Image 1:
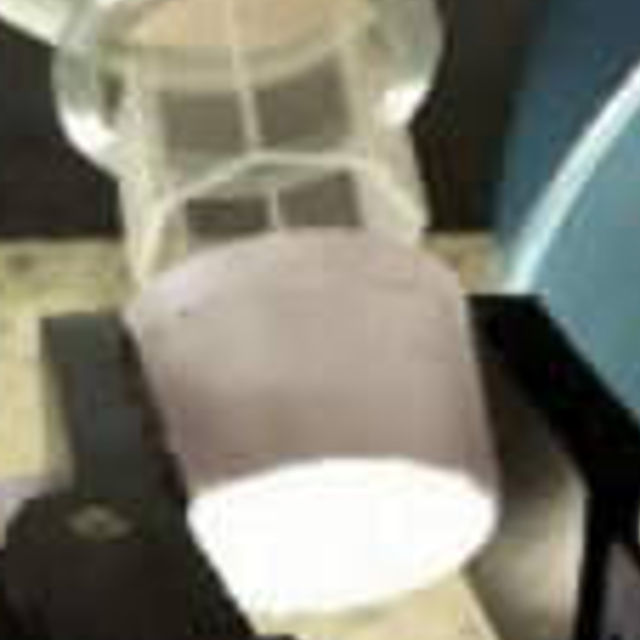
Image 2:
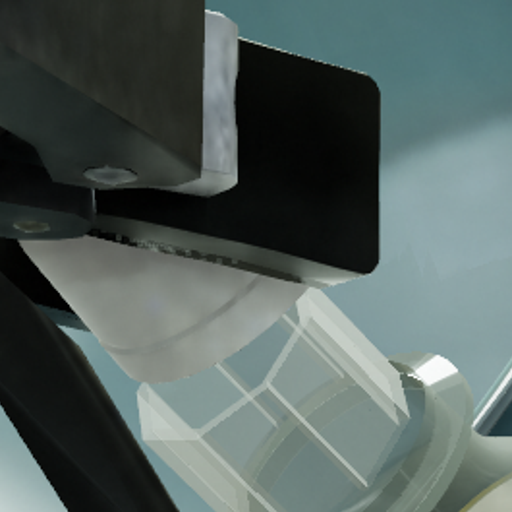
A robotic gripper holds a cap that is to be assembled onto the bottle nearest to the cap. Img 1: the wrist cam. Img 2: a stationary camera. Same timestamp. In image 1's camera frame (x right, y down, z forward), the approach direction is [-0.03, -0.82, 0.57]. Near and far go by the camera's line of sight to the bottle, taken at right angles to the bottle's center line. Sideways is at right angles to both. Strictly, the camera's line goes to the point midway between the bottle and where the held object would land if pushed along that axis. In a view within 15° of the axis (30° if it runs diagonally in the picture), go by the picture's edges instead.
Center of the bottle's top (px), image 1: [276, 248]
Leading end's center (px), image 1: [286, 329]
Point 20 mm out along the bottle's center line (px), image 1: [313, 455]
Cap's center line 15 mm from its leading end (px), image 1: [311, 487]
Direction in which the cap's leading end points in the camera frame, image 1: [-0.04, -0.86, 0.51]
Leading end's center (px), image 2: [232, 283]
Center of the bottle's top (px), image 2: [221, 354]
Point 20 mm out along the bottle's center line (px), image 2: [98, 228]
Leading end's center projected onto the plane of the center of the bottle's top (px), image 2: [243, 295]
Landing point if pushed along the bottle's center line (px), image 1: [283, 311]

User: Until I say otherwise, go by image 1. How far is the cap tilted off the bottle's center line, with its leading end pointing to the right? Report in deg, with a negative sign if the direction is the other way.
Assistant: 1

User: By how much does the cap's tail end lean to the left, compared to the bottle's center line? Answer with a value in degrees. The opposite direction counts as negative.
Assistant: 1

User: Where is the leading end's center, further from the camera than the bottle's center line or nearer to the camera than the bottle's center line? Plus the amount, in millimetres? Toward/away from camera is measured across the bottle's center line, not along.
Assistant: Further, 8.7 mm

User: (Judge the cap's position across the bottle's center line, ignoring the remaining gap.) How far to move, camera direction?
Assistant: 8.7 mm toward the camera.

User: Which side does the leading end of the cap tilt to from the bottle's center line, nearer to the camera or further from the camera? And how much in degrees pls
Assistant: Nearer, 4°

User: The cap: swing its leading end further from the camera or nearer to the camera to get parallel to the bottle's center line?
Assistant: Further

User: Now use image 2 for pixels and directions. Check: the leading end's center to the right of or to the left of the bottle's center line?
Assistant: Right

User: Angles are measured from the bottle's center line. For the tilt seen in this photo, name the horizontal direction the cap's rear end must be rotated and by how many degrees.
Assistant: Left, 3°
